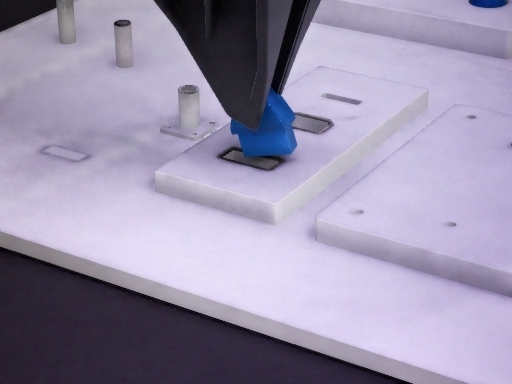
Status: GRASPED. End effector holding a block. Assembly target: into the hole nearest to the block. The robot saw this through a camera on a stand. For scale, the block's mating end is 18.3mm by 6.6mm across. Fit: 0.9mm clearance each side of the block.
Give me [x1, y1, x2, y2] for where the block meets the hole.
[180, 60, 360, 240]
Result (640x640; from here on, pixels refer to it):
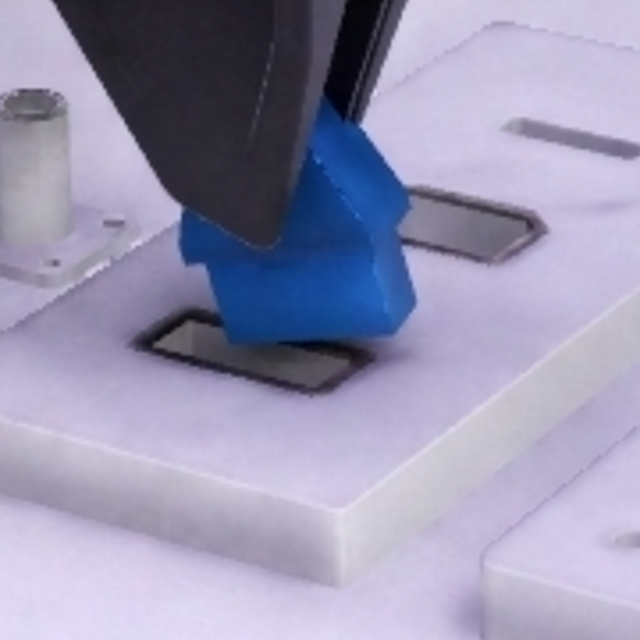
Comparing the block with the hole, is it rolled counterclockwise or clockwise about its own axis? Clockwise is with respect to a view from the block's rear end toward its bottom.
counterclockwise
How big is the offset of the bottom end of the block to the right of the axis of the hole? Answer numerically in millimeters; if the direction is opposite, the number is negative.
7.2
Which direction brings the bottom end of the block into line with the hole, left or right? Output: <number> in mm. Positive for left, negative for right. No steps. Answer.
7.2
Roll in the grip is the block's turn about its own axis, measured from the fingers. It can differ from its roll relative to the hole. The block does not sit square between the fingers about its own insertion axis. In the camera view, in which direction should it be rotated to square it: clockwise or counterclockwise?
Clockwise
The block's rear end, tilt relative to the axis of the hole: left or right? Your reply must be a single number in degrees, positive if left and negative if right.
14
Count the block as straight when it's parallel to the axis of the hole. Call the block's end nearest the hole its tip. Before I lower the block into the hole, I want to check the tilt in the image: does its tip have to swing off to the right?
No
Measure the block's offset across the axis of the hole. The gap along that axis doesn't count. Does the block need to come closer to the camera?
No.
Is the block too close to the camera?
Yes.
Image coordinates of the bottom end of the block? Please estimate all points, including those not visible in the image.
[323, 323]
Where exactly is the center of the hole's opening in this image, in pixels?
[250, 350]
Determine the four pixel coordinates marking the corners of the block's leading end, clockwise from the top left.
[254, 311], [418, 303], [394, 336], [228, 344]
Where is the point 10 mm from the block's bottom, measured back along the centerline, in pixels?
[297, 234]
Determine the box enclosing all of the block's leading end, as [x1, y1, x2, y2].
[228, 303, 418, 344]
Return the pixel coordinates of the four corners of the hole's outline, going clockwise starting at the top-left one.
[142, 344], [188, 313], [360, 356], [315, 388]
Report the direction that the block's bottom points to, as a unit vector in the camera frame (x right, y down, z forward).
[0.26, 0.86, 0.44]
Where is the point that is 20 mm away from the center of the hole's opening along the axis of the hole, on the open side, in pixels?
[247, 164]
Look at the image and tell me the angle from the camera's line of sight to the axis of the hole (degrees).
65
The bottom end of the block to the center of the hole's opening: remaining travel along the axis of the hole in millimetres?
3.4 mm
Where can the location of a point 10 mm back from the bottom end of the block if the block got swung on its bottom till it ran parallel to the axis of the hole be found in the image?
[322, 231]
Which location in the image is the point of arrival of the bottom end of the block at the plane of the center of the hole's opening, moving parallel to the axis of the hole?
[323, 355]
